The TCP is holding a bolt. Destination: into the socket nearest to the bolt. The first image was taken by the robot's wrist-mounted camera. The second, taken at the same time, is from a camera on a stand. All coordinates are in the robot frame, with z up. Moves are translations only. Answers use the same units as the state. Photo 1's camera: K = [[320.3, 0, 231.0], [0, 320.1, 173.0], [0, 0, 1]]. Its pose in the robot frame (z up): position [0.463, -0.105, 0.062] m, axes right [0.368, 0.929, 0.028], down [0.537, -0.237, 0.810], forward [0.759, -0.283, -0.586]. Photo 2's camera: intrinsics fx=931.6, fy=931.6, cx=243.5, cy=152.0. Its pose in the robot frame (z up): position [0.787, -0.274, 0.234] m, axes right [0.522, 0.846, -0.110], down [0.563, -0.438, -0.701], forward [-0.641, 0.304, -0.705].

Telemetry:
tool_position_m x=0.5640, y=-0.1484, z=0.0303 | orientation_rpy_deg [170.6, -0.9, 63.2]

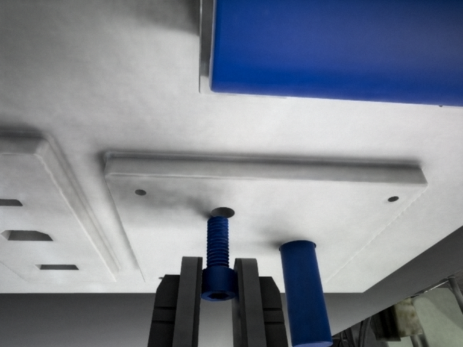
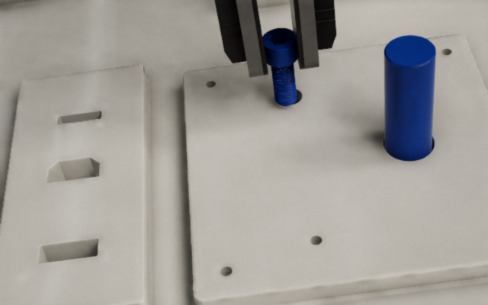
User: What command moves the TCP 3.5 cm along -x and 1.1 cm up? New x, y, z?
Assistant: x=0.5290, y=-0.1484, z=0.0413
